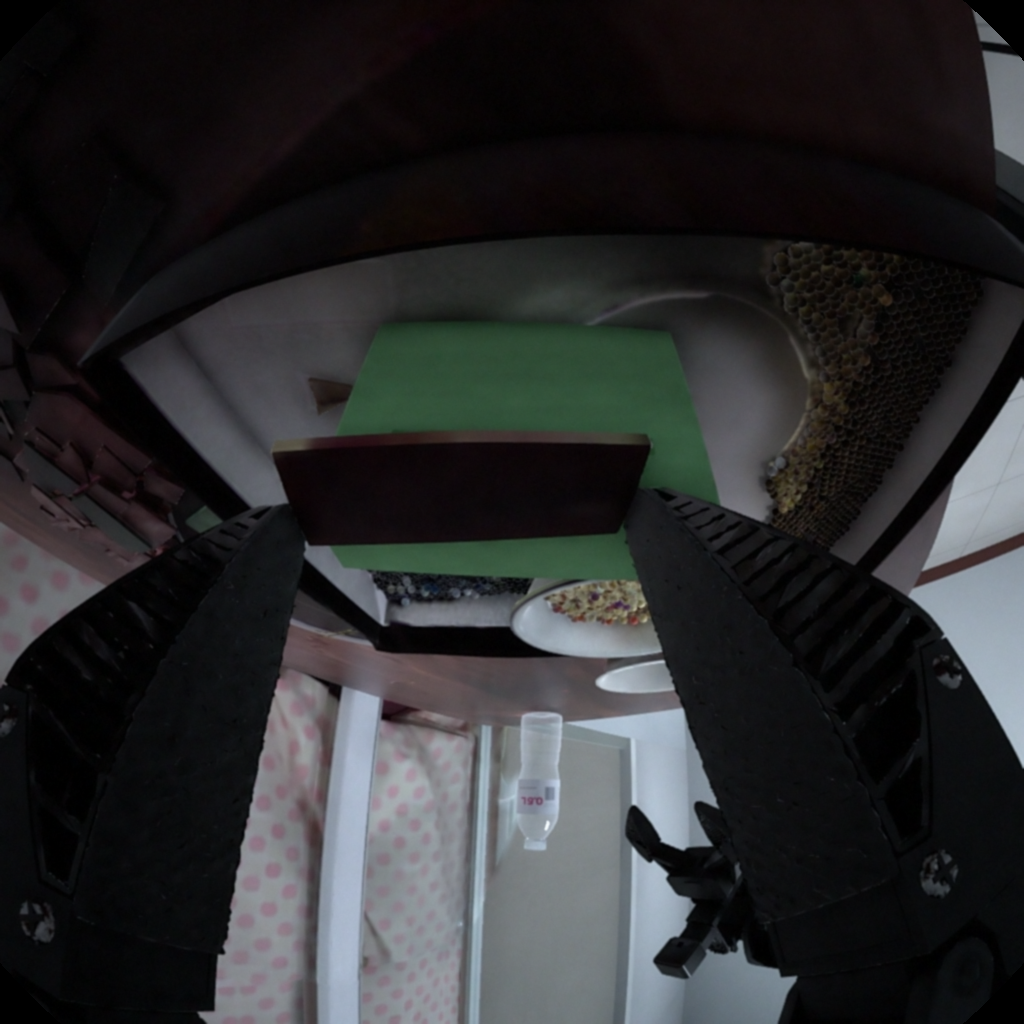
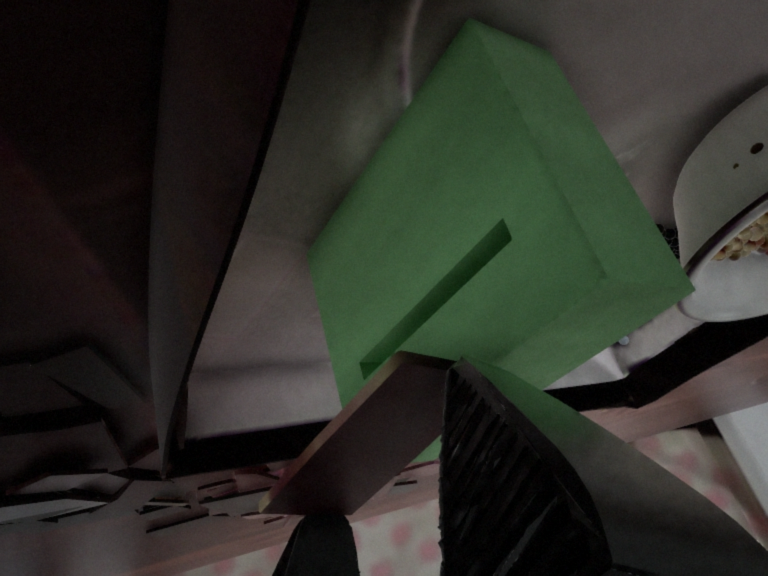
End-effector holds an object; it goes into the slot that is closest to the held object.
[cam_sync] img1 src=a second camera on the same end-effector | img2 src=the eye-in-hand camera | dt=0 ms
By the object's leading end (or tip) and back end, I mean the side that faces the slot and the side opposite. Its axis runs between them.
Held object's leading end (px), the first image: (462, 538)
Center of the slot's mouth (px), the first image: (521, 440)
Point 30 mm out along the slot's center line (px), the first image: (523, 331)
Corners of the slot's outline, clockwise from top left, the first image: (392, 429), (652, 438), (655, 455), (387, 446)
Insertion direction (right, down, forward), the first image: [0.00, 0.56, 0.83]
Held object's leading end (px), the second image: (416, 452)
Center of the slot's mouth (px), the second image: (423, 310)
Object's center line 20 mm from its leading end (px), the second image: (334, 445)
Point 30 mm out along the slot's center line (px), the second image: (307, 302)
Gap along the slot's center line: 6.0 mm
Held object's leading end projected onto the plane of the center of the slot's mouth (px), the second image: (438, 450)
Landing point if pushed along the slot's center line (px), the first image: (464, 554)

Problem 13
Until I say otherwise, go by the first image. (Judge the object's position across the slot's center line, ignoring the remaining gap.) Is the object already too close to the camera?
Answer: Yes

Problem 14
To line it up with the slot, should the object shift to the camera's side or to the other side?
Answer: the other side

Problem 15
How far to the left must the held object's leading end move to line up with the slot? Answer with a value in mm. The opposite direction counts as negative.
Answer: -13.2

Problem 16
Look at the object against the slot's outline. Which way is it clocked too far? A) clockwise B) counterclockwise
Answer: B

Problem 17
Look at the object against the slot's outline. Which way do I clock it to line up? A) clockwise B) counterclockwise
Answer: A

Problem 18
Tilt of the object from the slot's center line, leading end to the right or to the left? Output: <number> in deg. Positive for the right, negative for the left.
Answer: -4

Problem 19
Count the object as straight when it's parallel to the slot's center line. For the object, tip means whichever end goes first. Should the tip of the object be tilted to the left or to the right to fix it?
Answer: The tip should be tilted to the right.

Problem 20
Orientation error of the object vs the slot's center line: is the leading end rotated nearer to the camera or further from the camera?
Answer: Nearer

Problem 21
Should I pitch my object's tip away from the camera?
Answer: Yes.

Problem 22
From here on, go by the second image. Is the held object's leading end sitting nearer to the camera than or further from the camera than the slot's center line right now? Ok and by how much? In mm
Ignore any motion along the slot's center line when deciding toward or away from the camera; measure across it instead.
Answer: Nearer, 4.1 mm

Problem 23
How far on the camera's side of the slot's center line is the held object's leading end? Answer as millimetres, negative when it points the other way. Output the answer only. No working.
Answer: +4.1
